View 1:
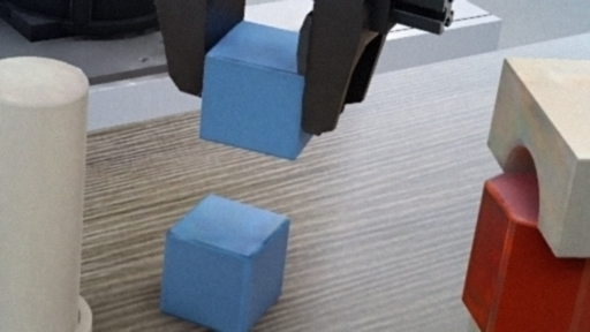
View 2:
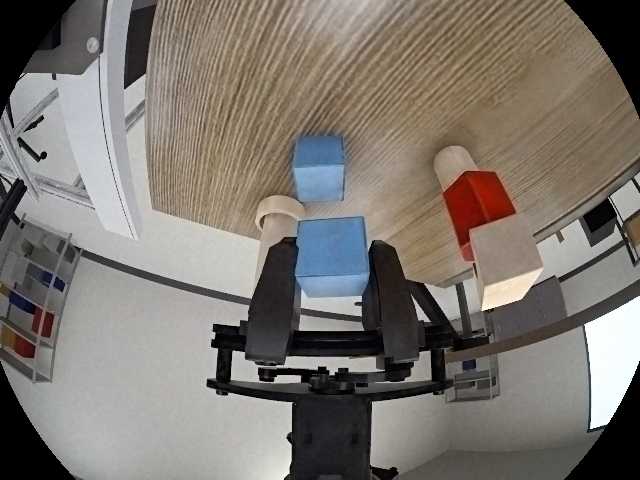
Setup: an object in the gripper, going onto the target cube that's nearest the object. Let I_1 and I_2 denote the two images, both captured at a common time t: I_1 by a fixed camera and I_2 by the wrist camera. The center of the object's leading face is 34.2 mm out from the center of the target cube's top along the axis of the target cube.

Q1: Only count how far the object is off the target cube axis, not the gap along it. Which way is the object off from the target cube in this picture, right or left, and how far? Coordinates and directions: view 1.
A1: Right, 6.9 mm
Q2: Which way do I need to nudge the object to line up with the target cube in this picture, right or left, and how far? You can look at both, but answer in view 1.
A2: Left, 6.9 mm
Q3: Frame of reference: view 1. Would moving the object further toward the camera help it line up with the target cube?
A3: No
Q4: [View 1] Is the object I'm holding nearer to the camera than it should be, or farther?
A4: It's nearer than it should be.
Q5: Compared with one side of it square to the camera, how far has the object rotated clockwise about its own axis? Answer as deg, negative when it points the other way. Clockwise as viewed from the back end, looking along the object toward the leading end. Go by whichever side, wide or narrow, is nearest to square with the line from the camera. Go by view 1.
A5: 16
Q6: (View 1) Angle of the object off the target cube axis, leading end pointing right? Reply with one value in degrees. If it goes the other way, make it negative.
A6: 0
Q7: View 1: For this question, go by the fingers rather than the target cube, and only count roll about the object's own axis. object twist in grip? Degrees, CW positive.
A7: -7°
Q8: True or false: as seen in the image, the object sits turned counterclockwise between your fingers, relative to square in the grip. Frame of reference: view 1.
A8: True
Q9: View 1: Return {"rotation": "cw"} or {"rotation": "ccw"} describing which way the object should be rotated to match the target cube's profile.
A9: {"rotation": "cw"}
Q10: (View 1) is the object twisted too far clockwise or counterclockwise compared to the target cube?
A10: counterclockwise
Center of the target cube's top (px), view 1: [229, 224]
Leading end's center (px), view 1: [262, 130]
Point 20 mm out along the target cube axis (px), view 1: [235, 166]
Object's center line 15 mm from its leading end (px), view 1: [267, 84]
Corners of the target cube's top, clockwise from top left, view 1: [163, 232], [208, 191], [292, 216], [251, 260]
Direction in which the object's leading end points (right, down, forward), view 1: [-0.11, 0.88, 0.47]
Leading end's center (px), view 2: [333, 235]
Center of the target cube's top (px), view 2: [320, 185]
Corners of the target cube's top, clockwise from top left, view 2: [291, 166], [346, 164], [344, 202], [298, 203]
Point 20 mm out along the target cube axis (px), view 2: [319, 212]
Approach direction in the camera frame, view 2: [0.02, -0.86, 0.52]
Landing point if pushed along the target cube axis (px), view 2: [332, 184]
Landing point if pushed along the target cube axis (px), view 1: [251, 230]
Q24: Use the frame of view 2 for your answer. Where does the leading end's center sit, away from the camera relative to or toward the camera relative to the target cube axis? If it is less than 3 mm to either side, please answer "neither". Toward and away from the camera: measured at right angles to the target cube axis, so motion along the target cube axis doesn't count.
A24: neither
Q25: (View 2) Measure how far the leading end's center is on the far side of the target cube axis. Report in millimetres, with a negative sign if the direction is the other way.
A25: -0.5
